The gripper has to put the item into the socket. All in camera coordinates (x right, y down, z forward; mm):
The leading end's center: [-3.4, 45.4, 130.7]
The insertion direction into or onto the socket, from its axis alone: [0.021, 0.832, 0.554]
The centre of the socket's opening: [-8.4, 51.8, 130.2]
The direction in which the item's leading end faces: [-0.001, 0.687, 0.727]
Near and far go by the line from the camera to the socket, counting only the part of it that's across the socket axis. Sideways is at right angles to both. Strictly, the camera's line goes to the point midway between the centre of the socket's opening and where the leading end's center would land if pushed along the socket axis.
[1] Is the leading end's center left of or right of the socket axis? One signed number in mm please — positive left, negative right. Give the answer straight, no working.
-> -5

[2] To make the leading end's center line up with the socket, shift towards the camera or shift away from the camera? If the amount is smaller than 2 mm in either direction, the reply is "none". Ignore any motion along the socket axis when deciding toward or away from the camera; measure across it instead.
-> towards

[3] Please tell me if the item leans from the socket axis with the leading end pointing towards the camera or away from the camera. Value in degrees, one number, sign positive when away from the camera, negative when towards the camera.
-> 13
